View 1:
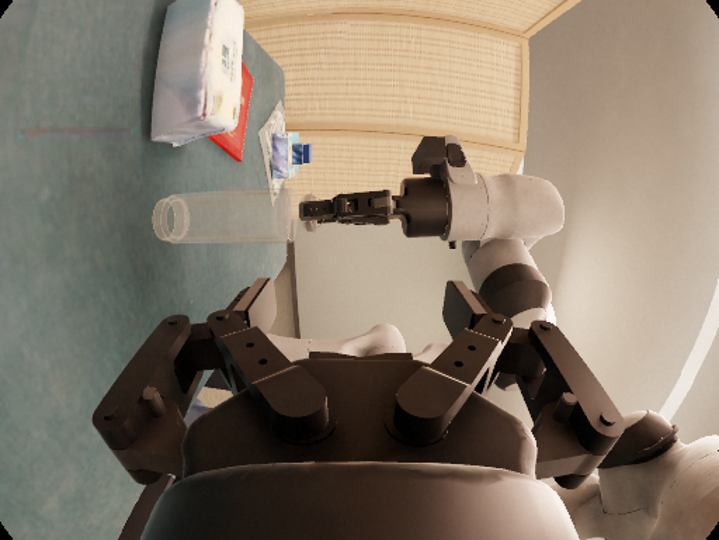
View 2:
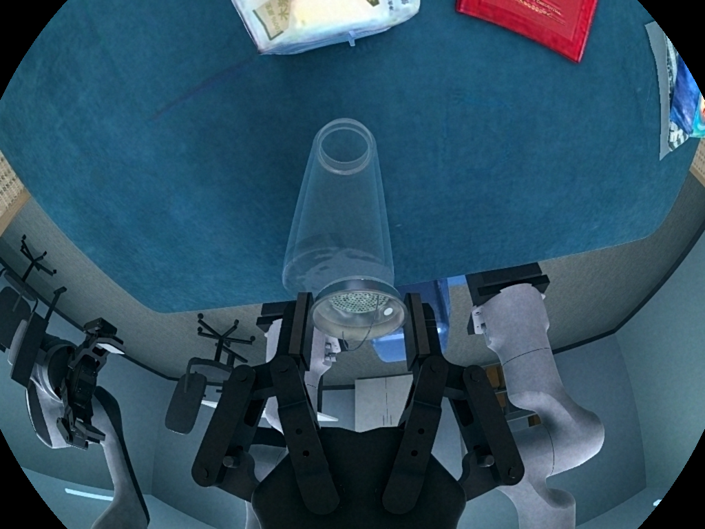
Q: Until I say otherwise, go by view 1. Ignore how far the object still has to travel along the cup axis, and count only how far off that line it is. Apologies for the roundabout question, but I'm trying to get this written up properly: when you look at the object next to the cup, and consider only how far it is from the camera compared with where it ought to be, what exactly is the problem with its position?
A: It's too far from the camera
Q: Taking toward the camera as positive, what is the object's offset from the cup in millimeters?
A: -12.3 mm
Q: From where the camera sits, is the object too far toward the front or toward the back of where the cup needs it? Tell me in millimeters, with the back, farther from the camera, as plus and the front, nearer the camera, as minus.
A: +12.3 mm
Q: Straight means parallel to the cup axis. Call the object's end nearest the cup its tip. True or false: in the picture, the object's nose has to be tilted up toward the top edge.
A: True
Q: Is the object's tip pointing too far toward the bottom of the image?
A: Yes
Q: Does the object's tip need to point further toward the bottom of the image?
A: No
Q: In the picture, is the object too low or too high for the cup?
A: It's too high in the picture.
